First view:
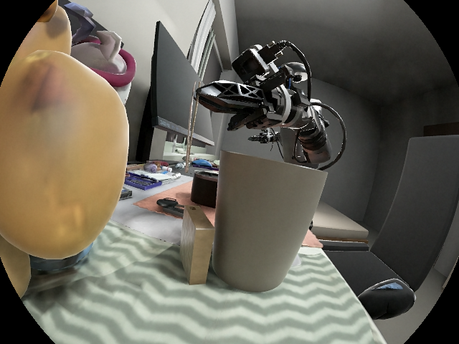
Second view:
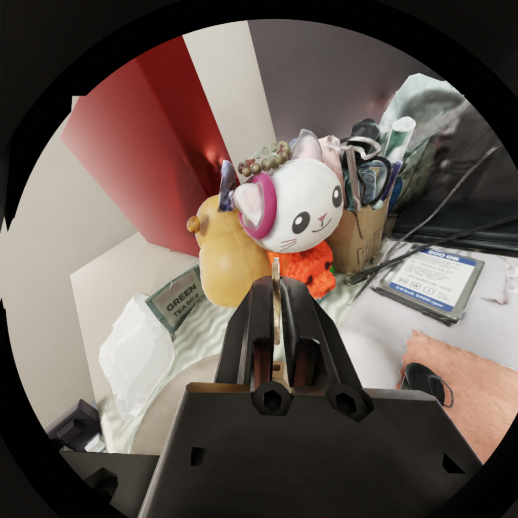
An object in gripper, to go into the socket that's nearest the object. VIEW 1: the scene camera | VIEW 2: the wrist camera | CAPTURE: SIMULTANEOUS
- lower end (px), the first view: [186, 172]
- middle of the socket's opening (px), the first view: [192, 208]
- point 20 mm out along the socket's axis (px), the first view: [195, 185]
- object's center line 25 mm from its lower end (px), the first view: [189, 143]
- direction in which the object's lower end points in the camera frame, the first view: [-0.05, 0.99, -0.11]
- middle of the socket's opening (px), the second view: [276, 367]
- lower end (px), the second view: [276, 344]
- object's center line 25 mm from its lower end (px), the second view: [276, 328]
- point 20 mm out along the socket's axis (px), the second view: [269, 358]
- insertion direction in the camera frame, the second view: [0.32, 0.73, 0.60]
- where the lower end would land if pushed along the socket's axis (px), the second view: [285, 358]
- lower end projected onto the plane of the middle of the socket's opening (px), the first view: [182, 204]
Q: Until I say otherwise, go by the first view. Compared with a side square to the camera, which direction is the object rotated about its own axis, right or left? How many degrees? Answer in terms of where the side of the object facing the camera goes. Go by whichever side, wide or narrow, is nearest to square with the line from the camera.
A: Unclear from this view: probably between 42° left and 22° right. I'd look again from closer, or from another side.
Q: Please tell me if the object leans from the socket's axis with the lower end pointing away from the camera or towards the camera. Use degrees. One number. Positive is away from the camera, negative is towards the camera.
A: -14
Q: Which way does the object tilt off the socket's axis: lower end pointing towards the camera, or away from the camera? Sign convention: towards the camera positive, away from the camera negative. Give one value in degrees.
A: +14
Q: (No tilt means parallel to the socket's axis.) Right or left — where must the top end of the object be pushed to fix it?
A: It must be pushed to the right.
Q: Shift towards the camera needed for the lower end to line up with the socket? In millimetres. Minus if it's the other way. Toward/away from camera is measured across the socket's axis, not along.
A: +5.3
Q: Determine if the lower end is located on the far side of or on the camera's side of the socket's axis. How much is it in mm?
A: 5.3 mm to the far side
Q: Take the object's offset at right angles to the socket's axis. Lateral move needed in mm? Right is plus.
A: 9.4 mm
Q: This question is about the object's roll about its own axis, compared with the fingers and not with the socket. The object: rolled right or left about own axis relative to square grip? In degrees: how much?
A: Hard to tell from this view: probably between 42° left and 6° left. I'd look again from closer, or from another side.
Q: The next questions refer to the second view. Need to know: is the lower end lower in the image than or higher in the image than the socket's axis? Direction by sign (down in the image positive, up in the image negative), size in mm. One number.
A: -6.4
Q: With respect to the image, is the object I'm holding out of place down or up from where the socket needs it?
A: up
